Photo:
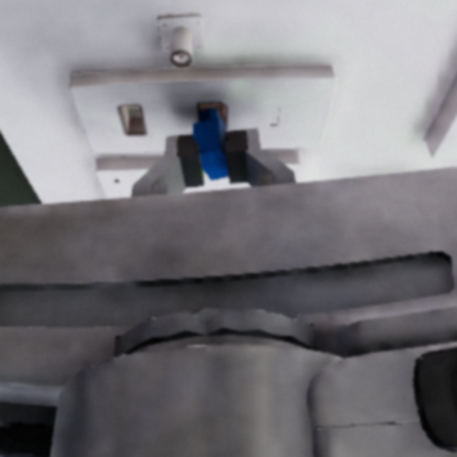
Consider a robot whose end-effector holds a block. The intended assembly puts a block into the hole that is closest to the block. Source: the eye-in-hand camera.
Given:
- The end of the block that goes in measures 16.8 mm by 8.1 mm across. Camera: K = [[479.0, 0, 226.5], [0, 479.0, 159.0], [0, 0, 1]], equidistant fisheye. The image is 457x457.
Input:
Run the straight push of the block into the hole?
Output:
Not yet. Twist the block 19.3 degrees clockwise, as seen from its back end. Then guide it straight in.

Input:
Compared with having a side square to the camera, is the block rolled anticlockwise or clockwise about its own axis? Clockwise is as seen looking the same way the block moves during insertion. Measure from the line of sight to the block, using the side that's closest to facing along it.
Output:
anticlockwise

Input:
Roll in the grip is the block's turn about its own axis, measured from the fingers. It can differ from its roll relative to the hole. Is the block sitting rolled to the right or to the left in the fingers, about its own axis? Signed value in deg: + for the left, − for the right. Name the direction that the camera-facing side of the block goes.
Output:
15.1

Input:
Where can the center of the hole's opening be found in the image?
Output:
[213, 118]

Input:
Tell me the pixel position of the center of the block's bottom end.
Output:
[213, 119]

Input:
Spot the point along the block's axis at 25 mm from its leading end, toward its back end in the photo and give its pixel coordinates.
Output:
[215, 164]

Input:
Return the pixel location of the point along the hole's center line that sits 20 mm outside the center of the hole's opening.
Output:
[214, 153]

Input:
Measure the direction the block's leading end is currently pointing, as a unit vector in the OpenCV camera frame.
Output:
[-0.06, -0.82, 0.57]

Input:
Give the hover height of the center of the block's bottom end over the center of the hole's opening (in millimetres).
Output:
0.5 mm

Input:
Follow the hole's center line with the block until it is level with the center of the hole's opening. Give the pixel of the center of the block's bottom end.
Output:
[213, 118]
